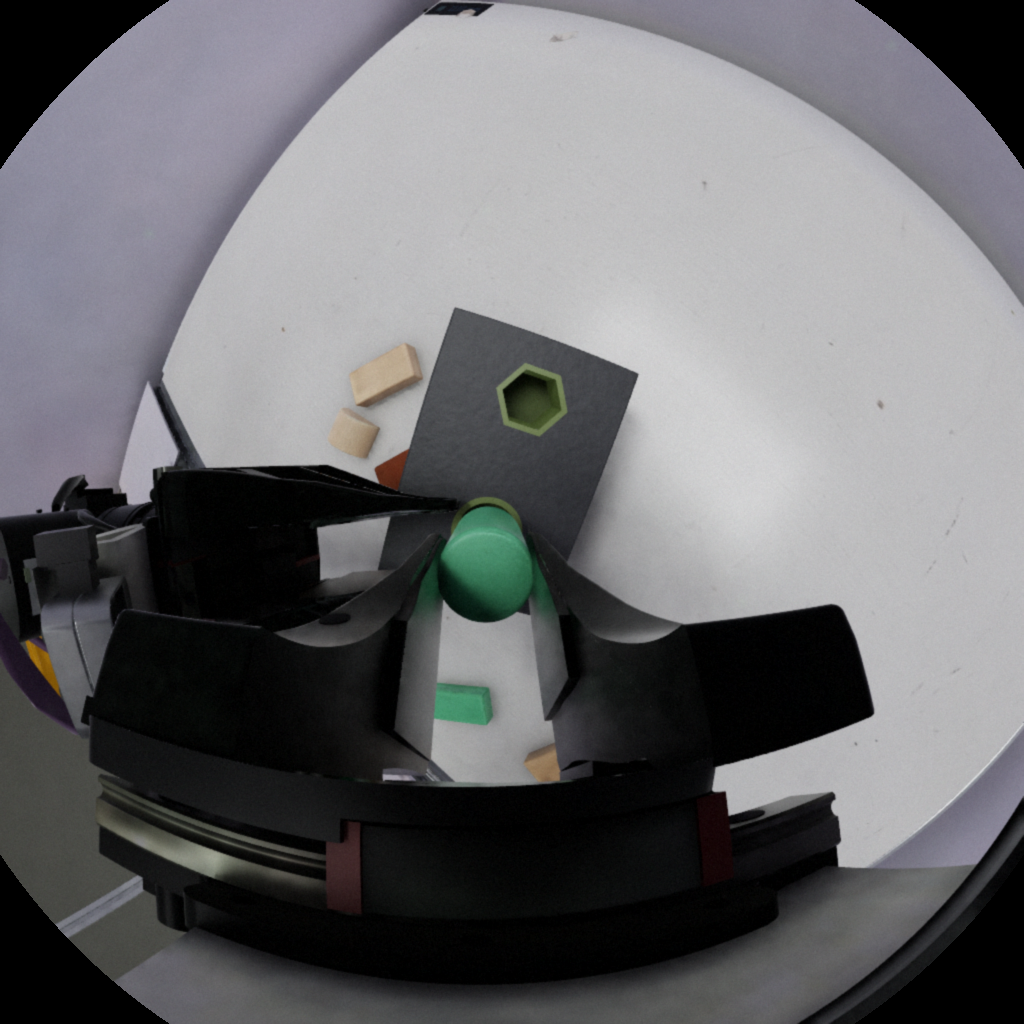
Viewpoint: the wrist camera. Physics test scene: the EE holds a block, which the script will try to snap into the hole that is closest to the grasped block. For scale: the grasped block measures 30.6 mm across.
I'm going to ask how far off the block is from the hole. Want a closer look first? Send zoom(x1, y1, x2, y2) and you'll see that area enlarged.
zoom(300, 440, 570, 710)
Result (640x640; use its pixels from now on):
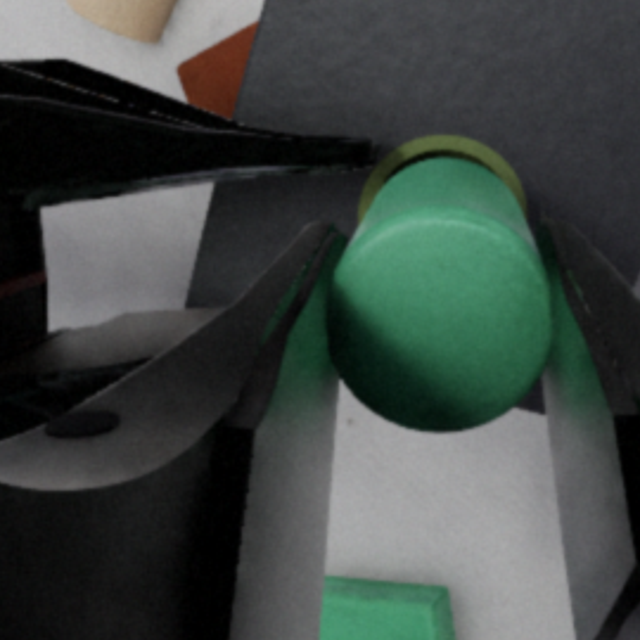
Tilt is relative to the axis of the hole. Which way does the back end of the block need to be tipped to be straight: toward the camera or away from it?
The back end needs to be tipped away from the camera.
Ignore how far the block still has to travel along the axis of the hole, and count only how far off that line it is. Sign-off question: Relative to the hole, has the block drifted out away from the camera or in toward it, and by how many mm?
In toward the camera, 8.0 mm
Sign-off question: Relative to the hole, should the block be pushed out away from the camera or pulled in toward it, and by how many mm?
Out away from the camera, 8.0 mm
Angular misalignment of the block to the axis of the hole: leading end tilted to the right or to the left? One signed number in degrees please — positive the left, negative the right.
-1
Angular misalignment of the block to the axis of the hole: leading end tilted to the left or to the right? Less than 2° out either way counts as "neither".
neither
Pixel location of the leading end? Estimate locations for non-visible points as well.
[445, 237]
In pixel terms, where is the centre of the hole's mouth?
[442, 217]
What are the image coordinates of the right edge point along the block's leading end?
[526, 237]
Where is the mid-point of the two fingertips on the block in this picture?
[442, 212]
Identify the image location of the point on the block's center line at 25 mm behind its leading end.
[443, 265]
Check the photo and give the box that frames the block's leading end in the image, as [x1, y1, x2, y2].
[365, 157, 524, 316]
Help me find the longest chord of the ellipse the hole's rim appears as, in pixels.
140
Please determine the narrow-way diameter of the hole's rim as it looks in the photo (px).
132
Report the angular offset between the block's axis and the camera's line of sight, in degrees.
10
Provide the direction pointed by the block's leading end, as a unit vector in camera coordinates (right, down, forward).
[-0.05, -0.11, 0.99]
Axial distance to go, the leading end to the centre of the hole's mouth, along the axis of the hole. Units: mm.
33.7 mm
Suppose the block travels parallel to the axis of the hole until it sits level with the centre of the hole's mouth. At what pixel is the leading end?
[444, 183]
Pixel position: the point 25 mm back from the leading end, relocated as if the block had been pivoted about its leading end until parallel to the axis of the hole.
[445, 291]
